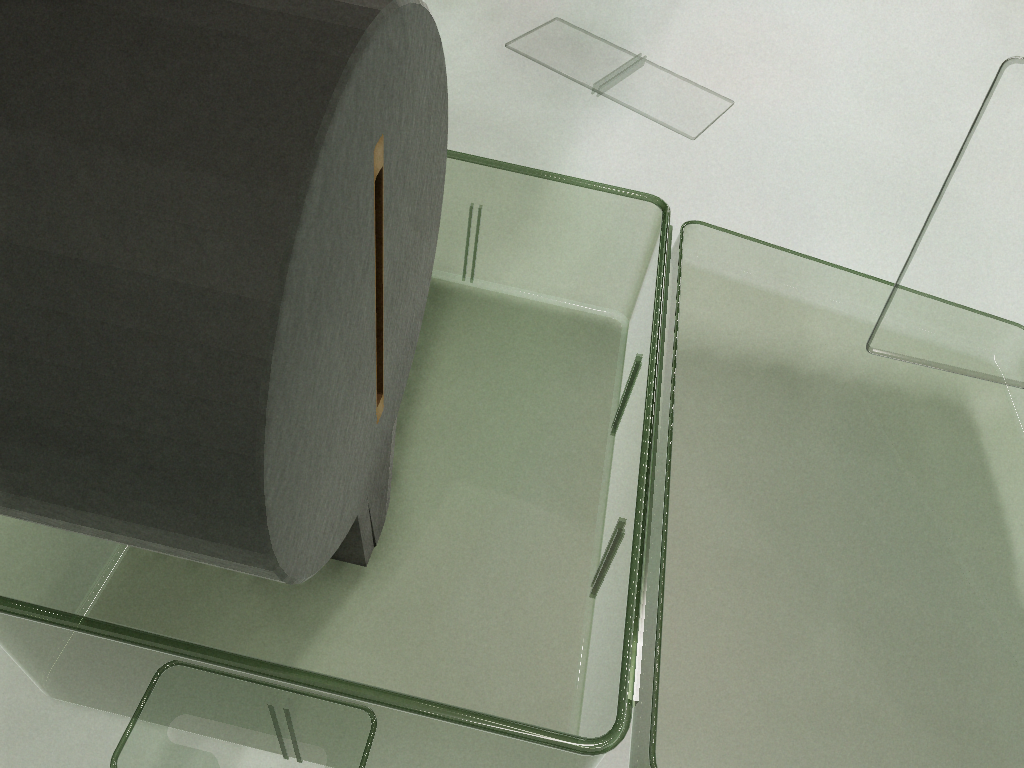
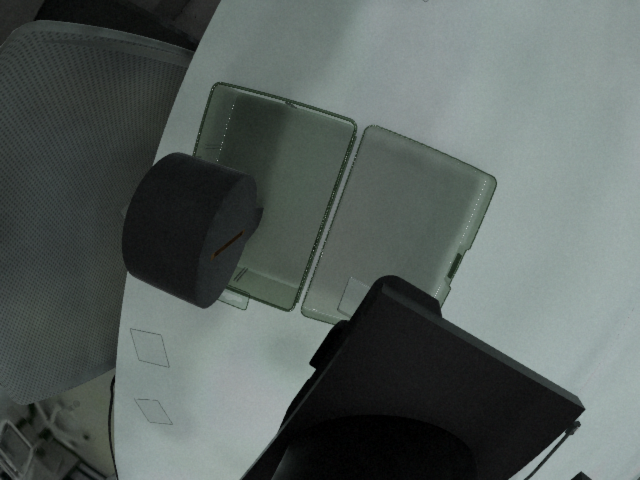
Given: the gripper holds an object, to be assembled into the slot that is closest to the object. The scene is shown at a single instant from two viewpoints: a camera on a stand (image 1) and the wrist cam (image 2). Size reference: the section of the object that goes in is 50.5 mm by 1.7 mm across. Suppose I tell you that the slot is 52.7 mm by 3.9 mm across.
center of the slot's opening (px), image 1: (379, 303)
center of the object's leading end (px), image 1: (923, 226)
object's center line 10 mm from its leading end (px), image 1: (996, 240)
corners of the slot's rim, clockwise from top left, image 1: (382, 166), (382, 394), (377, 408), (374, 180)
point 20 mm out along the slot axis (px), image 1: (491, 329)
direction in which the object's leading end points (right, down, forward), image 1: [-0.94, -0.25, 0.22]
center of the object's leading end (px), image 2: (344, 290)
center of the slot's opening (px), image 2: (229, 242)
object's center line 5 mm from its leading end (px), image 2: (351, 295)
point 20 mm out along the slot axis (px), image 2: (256, 252)
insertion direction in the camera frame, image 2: [-0.94, -0.34, 0.01]
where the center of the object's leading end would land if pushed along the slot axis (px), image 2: (214, 243)
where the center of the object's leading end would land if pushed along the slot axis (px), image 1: (398, 112)
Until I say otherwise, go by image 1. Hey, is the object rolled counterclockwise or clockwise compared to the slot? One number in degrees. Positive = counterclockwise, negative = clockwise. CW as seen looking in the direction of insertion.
-1
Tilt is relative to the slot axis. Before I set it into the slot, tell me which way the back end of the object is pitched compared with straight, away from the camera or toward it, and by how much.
Toward the camera by 11°
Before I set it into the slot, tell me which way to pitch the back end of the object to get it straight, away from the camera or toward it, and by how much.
Away from the camera by 11°
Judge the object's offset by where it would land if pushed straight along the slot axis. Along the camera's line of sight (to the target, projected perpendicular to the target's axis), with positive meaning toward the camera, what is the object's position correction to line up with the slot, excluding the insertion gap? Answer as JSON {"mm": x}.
{"mm": -11.0}
